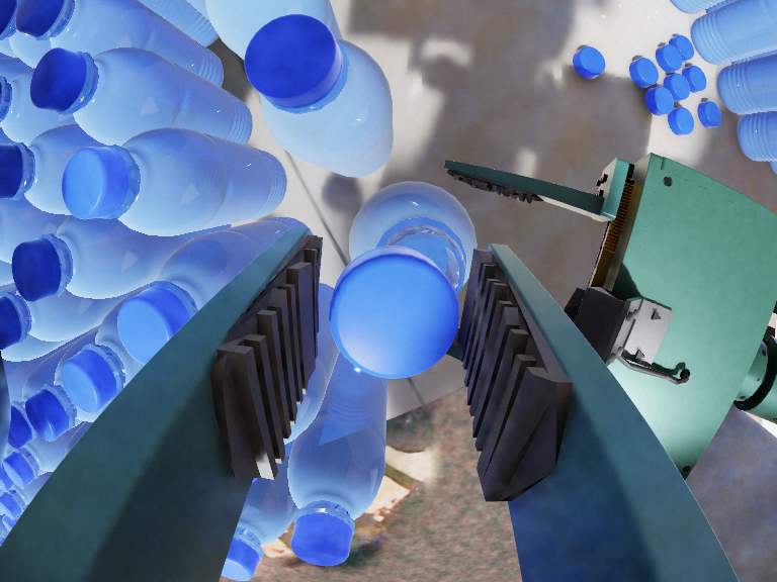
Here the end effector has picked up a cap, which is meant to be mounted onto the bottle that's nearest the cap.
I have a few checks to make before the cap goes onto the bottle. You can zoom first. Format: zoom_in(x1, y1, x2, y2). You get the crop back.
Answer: zoom_in(230, 170, 470, 410)
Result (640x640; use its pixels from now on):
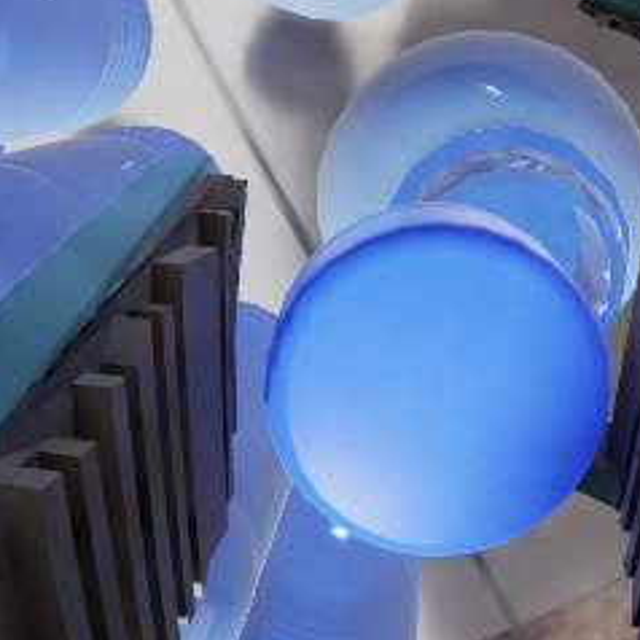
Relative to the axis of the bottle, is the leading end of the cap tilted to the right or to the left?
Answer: left
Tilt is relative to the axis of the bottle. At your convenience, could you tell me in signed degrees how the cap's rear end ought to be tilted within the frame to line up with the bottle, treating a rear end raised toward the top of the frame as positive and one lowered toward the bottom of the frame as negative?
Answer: -3°
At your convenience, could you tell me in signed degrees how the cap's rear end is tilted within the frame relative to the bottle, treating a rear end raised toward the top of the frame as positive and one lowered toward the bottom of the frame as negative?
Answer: +3°
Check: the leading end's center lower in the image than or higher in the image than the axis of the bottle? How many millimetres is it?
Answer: 4.0 mm lower
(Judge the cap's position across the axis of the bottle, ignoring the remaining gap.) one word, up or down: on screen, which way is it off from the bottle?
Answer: down
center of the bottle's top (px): (516, 279)
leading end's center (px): (430, 359)
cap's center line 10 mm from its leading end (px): (438, 390)
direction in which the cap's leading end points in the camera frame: [-0.05, -0.21, 0.98]
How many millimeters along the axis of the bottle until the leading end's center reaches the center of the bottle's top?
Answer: Can't tell exactly from nearly end-on: about 10 to 22 mm. A look from the side would help.
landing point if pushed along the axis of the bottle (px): (432, 314)
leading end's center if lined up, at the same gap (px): (531, 318)
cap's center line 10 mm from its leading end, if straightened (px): (430, 395)
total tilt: 5°
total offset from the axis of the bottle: 10.0 mm
